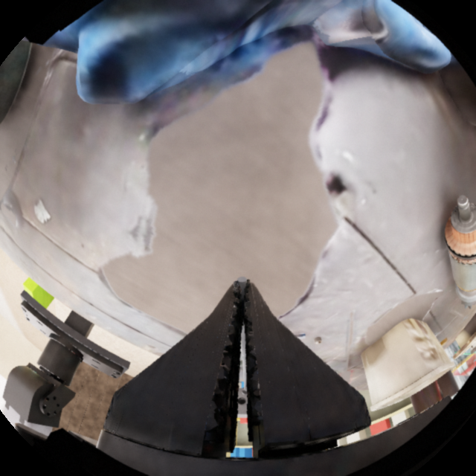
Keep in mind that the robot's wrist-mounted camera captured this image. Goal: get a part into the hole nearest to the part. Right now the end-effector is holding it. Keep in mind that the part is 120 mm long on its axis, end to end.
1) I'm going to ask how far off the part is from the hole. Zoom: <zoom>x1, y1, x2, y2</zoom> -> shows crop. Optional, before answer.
<zoom>190, 360, 290, 460</zoom>
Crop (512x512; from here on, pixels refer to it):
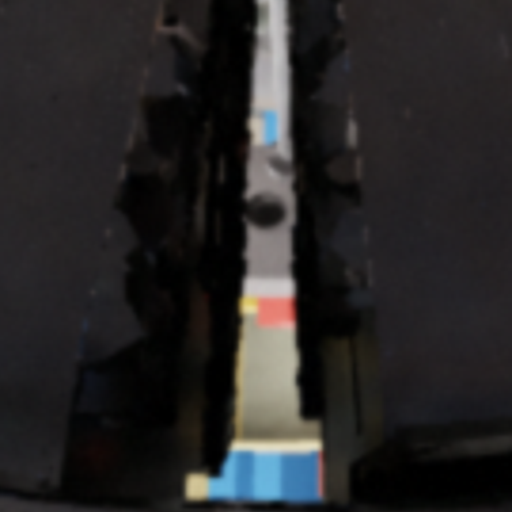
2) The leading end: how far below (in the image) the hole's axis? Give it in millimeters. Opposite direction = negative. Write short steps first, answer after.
Leading end at [291, 164], hole at [265, 210]
Gap along the axis ≈ 42.9 mm
Pushed straight in, it lands at [297, 218]
Its miss has a component of 8.9 px toward the bottom of the picture
Scale that way ≈ 4.45 px/mm
Offset = 8.9 / 4.45 = 2.0 mm
Answer: +2.0
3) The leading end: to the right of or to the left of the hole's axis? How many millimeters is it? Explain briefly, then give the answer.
Leading end at [291, 164], hole at [265, 210]
Gap along the axis ≈ 42.9 mm
Pushed straight in, it lands at [297, 218]
Its miss has a component of 32.0 px to the right
Scale that way ≈ 5.07 px/mm
Offset = 32.0 / 5.07 = 6.3 mm
Answer: 6.3 mm right
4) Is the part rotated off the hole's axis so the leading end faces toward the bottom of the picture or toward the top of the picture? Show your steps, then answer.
Leading end at [291, 164]
50 mm back along its center line: [280, 23]
If it were straight, that would be at [280, 62]
The difference has a component of 40.1 px toward the top of the picture
At about 6.89 px/mm, that's 40.1 / 6.89 = 5.8 mm
Its tail end leans asin(5.8 / 50) = 7° that way, so its leading end points toward the bottom of the picture
Answer: Down
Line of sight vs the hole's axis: 14 degrees
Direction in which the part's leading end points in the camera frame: [0.06, 0.91, 0.40]
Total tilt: 7 degrees
